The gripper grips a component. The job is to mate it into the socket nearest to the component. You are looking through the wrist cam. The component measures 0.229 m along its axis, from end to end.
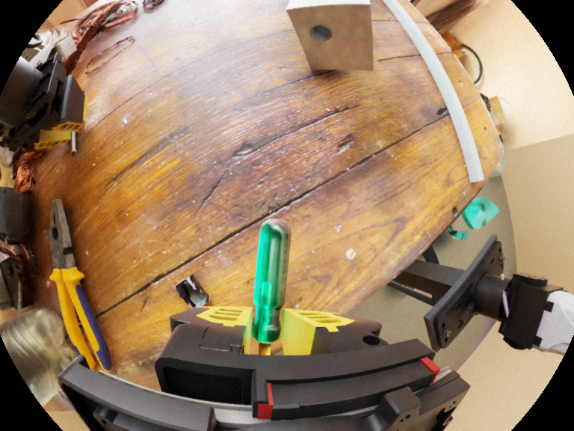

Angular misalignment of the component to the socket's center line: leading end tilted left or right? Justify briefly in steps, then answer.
Leading end at (276, 219)
50 mm back along its center line: (268, 303)
If it were straight, that would be at (261, 299)
The difference has a component of 7.3 px right
At about 1.67 px/mm, that's 7.3 / 1.67 = 4.4 mm
Its rear end leans asin(4.4 / 50) = 5° that way, so its leading end points left
So: left

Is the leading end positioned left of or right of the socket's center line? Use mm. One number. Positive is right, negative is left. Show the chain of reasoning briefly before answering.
Leading end at (276, 219), socket at (320, 33)
Gap along the axis ≈ 172.2 mm
Pushed straight in, it lands at (317, 26)
Its miss has a component of 4.3 px left
Scale that way ≈ 1.12 px/mm
Offset = 4.3 / 1.12 = 3.8 mm
So: -3.8

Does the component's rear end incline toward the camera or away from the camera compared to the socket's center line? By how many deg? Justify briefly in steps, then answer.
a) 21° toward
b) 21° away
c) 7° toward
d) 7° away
If it were straight, the component would be seen about 89° from end-on
It's seen about 82° from end-on
Its rear end leans 89 - 82 = 7° toward the camera, so its leading end points away from the camera
So: c

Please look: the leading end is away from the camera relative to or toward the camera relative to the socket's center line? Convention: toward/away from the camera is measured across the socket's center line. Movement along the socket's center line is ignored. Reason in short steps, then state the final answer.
Leading end at (276, 219), socket at (320, 33)
Gap along the axis ≈ 172.2 mm
Pushed straight in, it lands at (317, 26)
Its miss has a component of 6.5 px toward the camera
Scale that way ≈ 0.79 px/mm
Offset = 6.5 / 0.79 = 8.2 mm
So: toward
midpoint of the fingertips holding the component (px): (266, 317)
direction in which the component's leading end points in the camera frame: [0.10, -0.98, 0.17]
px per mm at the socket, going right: 1.1
